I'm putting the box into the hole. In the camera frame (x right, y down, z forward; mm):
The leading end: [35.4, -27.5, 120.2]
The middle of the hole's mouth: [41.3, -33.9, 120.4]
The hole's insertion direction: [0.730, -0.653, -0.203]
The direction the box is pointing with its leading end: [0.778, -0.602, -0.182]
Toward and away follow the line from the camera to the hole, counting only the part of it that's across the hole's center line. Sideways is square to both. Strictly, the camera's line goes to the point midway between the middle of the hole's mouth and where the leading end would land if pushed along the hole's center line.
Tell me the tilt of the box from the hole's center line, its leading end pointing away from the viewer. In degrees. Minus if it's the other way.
1.3

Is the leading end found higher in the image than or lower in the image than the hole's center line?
lower

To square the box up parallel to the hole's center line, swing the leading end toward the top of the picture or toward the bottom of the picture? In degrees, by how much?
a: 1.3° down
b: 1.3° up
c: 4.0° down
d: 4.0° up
d

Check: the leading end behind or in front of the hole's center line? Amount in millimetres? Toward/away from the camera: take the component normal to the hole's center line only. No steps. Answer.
in front, 1.9 mm
